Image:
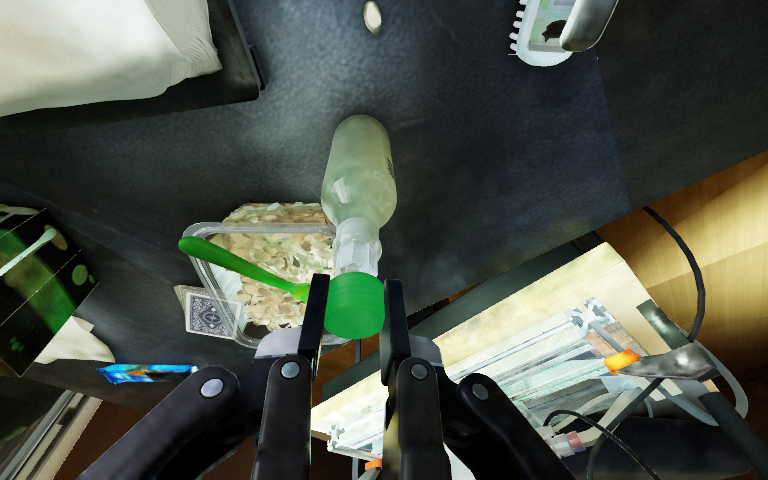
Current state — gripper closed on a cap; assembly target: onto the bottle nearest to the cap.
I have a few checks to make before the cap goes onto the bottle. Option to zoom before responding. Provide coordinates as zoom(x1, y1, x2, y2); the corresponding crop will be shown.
zoom(300, 210, 420, 330)
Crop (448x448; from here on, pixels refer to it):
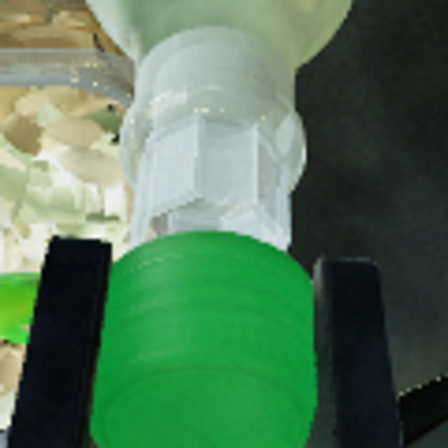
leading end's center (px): (206, 293)
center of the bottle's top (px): (208, 248)
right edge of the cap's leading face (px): (312, 294)
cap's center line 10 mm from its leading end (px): (204, 364)
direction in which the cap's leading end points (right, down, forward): [-0.05, -0.67, 0.74]
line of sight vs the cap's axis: 51°
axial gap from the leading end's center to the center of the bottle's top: 8.7 mm
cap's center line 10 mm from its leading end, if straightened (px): (203, 362)
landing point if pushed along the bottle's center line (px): (208, 238)
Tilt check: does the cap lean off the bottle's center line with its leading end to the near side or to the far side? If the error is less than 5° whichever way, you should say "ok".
ok
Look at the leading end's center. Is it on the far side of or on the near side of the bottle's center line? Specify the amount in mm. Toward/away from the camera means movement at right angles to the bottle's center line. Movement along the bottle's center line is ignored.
1.6 mm to the near side
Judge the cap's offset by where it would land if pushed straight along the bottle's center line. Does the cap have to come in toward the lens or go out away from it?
out
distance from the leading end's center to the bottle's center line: 1.6 mm
